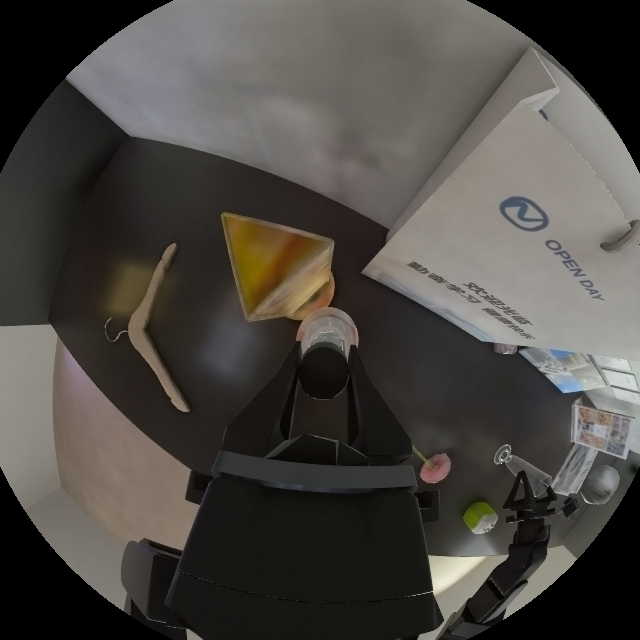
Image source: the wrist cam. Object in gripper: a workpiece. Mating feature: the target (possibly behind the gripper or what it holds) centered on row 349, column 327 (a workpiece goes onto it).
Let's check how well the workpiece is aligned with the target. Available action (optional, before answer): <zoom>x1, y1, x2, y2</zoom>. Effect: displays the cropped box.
<zoom>290, 310, 390, 410</zoom>
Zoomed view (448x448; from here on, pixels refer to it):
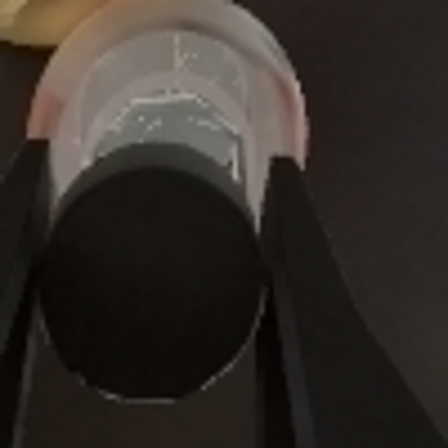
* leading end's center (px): [152, 255]
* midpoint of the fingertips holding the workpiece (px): [158, 171]
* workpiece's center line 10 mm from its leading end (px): [151, 278]
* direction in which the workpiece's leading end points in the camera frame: [0.03, -0.11, 0.99]
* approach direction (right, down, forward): [0.02, -0.02, 1.00]

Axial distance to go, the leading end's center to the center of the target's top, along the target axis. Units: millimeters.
Can't tell exactly from nearly end-on: probably 16 to 35 mm. A side view would help.
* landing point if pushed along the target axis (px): [152, 217]
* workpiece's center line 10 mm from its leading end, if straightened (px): [151, 271]

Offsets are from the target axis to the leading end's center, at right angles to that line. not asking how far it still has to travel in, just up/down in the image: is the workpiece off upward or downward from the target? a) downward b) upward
a

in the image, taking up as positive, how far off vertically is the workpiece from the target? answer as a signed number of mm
-7 mm

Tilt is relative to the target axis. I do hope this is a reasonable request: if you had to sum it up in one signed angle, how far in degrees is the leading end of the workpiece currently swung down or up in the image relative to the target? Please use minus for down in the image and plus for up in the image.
+5°

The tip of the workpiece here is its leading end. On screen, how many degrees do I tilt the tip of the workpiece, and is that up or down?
5°, down
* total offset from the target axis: 7 mm
